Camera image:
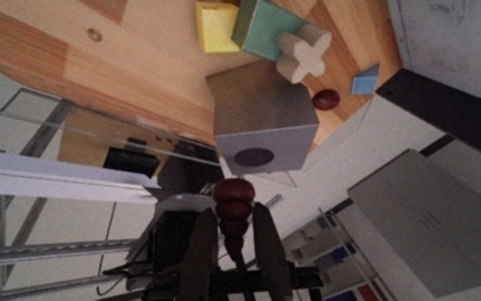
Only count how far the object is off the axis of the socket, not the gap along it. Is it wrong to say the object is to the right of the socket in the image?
Yes
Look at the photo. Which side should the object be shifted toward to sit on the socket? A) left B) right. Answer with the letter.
B
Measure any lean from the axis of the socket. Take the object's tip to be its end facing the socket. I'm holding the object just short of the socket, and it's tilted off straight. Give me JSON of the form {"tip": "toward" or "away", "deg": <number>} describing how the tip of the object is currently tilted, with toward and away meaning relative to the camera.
{"tip": "away", "deg": 8}
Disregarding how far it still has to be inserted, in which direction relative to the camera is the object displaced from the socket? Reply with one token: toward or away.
toward
